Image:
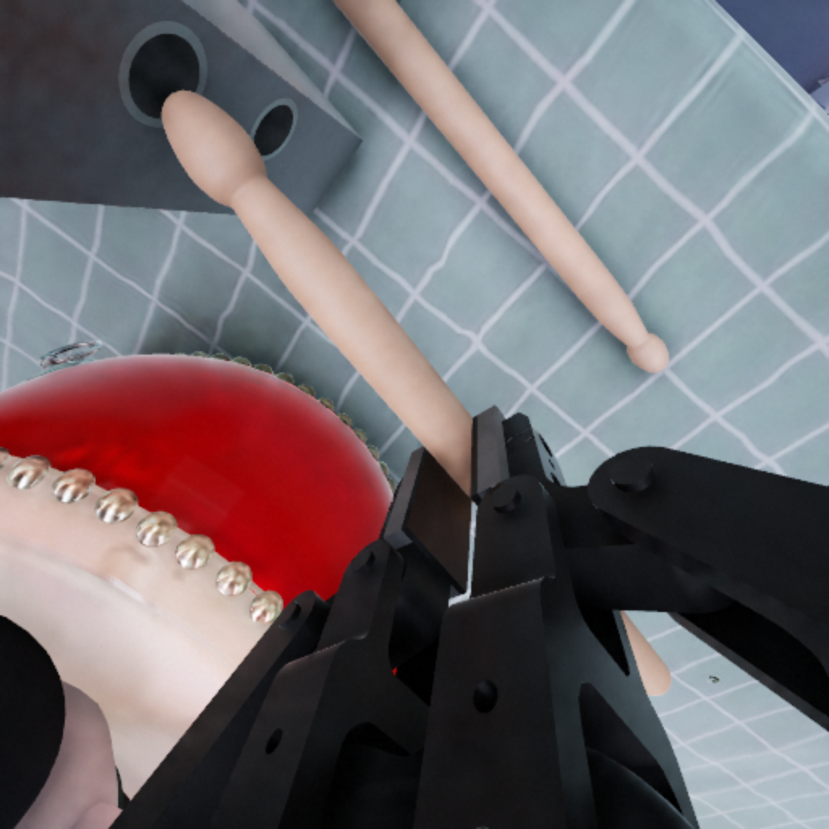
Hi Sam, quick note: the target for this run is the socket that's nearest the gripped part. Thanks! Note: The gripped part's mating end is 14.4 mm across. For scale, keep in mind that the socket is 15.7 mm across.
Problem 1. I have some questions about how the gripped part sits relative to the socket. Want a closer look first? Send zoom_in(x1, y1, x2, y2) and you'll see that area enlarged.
zoom_in(90, 0, 460, 370)
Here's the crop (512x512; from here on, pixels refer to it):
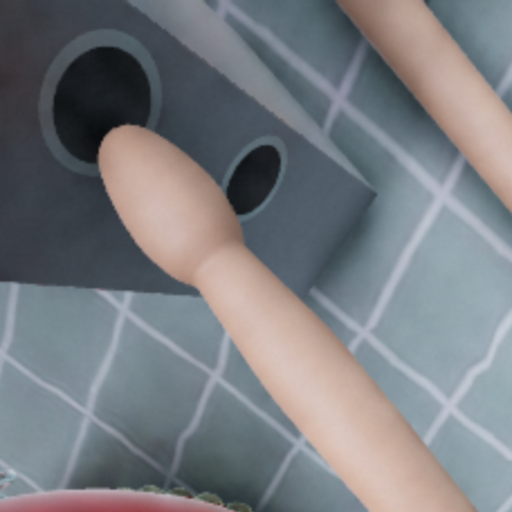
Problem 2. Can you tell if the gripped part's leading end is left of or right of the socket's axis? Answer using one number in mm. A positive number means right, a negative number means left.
-1.9
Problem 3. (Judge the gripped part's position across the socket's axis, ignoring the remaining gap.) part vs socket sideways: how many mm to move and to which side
1.9 mm, right
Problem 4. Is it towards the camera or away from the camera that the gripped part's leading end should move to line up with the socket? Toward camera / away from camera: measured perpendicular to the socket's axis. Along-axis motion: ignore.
away
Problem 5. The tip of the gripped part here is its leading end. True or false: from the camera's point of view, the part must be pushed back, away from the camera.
True
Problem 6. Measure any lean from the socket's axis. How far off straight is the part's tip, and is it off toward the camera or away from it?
7.8°, toward the camera
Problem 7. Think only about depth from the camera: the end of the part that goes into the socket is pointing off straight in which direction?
Toward the camera
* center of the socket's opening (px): [105, 109]
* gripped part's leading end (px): [114, 139]
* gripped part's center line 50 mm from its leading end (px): [361, 435]
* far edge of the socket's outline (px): [136, 142]
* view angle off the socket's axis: 53.3°
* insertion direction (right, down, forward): [-0.70, -0.68, -0.20]
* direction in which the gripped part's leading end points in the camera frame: [-0.61, -0.71, -0.34]
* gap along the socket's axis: 5.8 mm
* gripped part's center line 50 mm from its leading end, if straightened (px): [382, 413]
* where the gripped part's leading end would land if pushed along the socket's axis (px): [78, 102]
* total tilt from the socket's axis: 9.8°
